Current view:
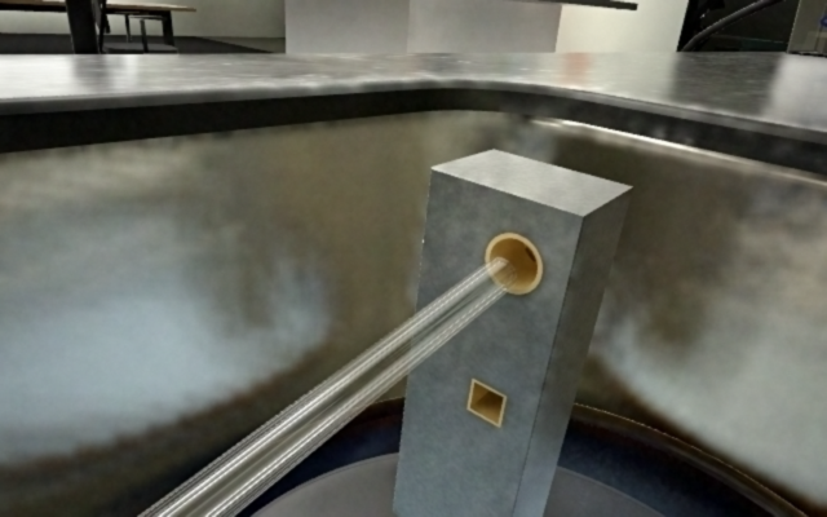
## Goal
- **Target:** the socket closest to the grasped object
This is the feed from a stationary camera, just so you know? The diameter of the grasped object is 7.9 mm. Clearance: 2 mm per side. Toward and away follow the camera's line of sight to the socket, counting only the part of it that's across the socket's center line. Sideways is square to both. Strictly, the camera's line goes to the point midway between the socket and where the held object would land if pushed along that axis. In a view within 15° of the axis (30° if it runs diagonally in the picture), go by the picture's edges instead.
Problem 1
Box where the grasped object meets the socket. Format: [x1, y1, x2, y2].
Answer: [430, 200, 560, 330]
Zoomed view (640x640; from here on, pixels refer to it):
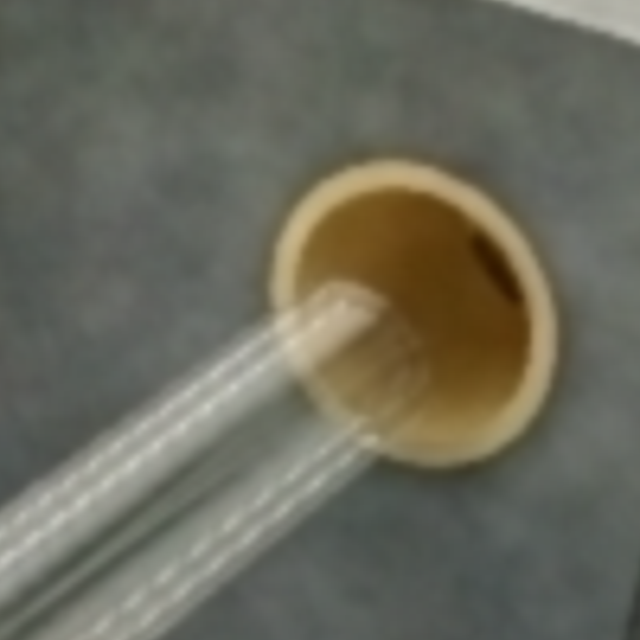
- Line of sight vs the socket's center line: 34°
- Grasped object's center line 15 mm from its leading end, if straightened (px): (177, 469)
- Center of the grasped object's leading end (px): (357, 358)
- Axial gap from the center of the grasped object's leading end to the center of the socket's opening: 1 mm
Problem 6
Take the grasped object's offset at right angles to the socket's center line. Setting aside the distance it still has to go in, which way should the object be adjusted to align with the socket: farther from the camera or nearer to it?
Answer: Nearer
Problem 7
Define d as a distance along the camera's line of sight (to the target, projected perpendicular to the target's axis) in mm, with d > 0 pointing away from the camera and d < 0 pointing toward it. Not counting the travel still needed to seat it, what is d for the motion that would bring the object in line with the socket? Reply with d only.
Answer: -3
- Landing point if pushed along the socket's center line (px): (365, 353)
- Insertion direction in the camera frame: [0.61, -0.29, 0.74]
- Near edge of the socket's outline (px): (507, 255)
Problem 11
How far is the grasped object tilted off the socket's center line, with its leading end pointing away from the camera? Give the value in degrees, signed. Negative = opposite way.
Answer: -8
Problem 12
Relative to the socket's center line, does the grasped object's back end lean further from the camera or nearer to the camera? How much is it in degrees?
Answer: Further, 8°
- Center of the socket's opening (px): (408, 315)
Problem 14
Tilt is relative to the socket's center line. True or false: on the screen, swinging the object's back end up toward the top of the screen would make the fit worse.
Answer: False
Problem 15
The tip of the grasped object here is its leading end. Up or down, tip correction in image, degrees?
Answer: Down 4°
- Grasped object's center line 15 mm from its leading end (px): (162, 509)
